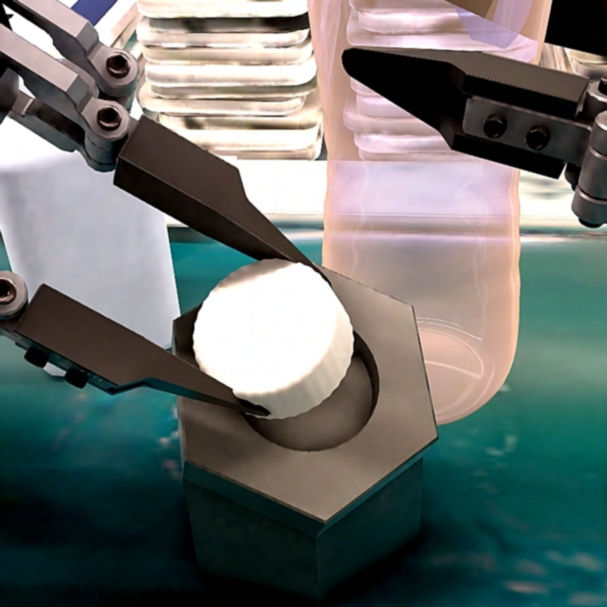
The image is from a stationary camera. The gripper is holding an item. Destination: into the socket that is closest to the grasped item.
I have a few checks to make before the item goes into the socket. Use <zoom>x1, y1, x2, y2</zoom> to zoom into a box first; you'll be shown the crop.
<zoom>90, 190, 450, 550</zoom>
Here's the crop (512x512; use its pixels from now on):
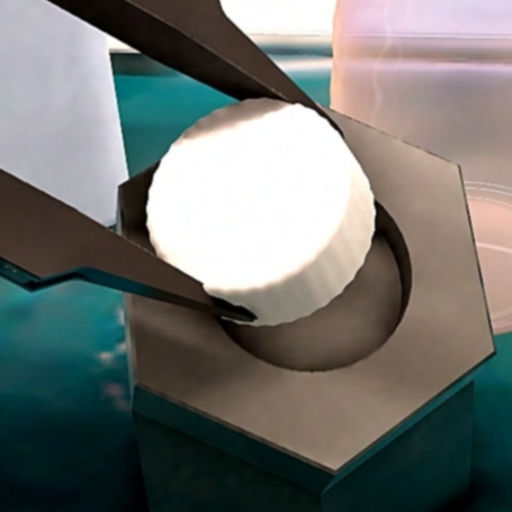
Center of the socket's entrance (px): (306, 268)
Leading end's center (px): (275, 227)
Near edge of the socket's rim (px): (270, 364)
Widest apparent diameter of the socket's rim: 215 px
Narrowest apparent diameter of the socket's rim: 197 px
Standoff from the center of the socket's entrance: 10 mm
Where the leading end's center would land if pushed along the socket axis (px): (267, 249)
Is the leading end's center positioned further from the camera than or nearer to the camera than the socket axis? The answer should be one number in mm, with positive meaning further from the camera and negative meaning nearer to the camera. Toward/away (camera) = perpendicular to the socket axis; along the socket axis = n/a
1
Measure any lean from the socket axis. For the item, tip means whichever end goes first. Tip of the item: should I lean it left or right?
Left.
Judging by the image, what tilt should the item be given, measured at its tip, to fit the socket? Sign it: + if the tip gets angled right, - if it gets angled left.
-26.4°
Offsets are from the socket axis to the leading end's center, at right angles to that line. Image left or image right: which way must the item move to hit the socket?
Image right
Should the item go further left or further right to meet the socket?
right
